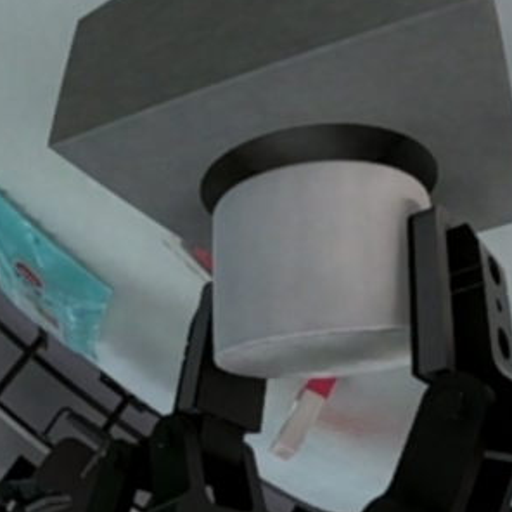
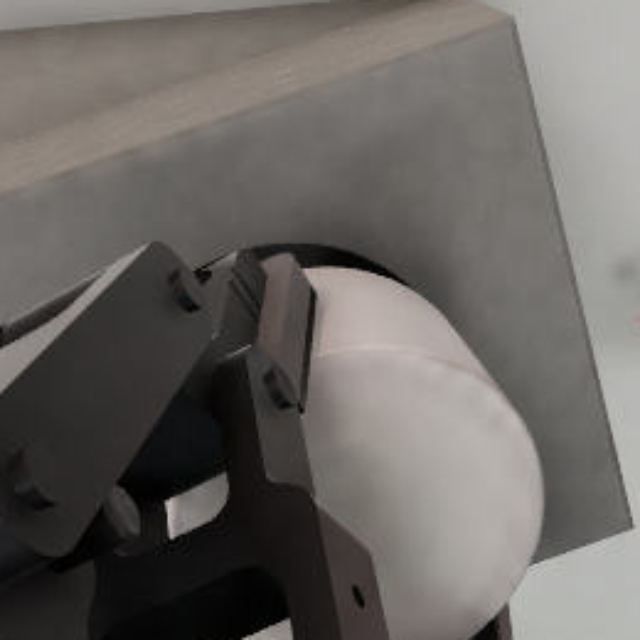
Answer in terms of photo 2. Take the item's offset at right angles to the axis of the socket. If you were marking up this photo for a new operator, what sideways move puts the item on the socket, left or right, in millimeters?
Left, 4 mm
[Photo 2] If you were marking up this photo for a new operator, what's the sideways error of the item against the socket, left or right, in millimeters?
Right, 4 mm
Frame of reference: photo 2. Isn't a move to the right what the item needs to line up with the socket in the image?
No
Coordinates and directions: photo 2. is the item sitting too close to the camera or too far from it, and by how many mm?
too far from the camera, 2 mm
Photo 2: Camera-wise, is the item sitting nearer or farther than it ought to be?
farther
